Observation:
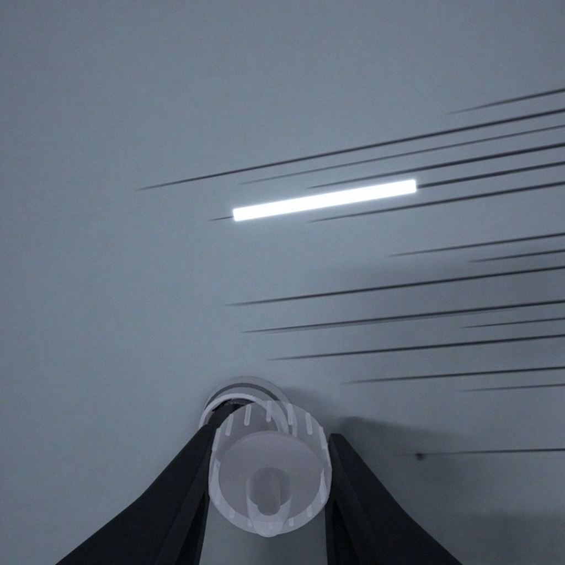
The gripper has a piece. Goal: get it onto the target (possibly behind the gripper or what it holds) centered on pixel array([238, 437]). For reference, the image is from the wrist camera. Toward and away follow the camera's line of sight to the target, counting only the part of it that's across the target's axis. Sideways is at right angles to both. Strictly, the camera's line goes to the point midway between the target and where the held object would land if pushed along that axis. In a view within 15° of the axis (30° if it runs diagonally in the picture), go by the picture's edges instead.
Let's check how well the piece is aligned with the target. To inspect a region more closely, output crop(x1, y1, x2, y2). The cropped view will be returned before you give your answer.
crop(170, 345, 390, 565)
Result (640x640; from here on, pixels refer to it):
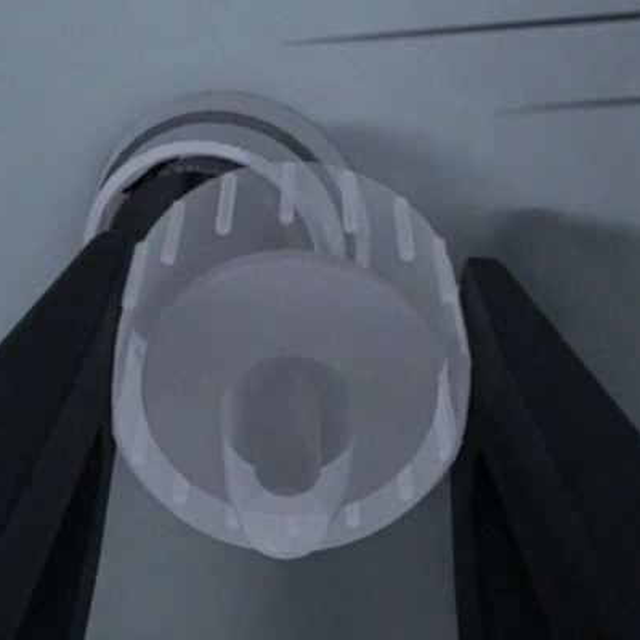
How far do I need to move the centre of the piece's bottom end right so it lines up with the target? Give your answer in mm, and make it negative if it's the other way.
-9.5
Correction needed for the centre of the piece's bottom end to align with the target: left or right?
left
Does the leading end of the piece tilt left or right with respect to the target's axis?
left
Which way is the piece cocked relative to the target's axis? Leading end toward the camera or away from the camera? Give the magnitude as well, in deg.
toward, 2°
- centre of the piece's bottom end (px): (292, 312)
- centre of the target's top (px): (198, 270)
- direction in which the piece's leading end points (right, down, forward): [-0.01, -0.23, 0.97]
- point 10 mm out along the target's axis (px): (163, 322)
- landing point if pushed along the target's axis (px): (305, 283)
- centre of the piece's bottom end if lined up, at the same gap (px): (179, 297)
